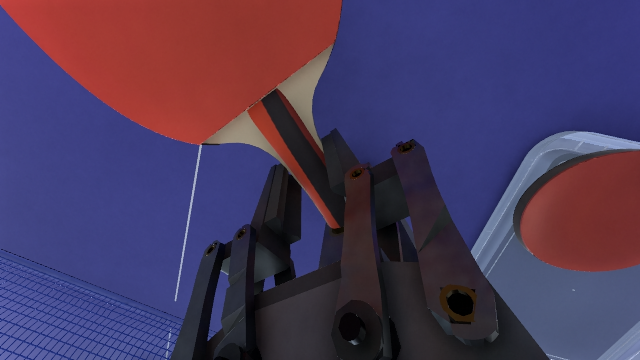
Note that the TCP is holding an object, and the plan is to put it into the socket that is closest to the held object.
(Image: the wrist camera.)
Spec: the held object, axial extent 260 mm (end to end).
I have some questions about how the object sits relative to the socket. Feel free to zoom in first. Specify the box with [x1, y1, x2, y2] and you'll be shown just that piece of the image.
[220, 40, 440, 260]
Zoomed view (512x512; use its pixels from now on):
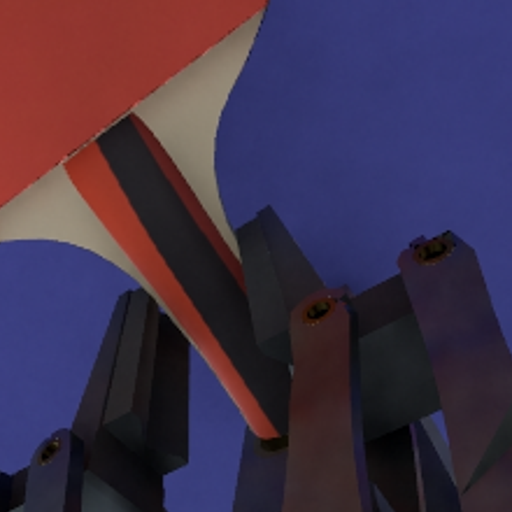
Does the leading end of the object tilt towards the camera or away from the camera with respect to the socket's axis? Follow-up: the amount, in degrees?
away, 13°
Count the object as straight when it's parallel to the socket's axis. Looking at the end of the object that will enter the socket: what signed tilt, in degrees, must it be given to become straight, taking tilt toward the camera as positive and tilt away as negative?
13°
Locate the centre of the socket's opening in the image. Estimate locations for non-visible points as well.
(303,417)
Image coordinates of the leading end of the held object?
(295,406)
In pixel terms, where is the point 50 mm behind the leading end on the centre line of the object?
(215,296)
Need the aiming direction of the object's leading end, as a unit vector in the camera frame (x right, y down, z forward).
[0.54, 0.73, 0.41]
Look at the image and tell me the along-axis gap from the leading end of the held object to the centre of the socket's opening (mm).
5 mm
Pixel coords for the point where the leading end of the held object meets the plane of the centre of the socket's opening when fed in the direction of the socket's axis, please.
(303,416)
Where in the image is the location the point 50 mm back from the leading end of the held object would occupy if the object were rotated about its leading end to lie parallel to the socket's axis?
(207,291)
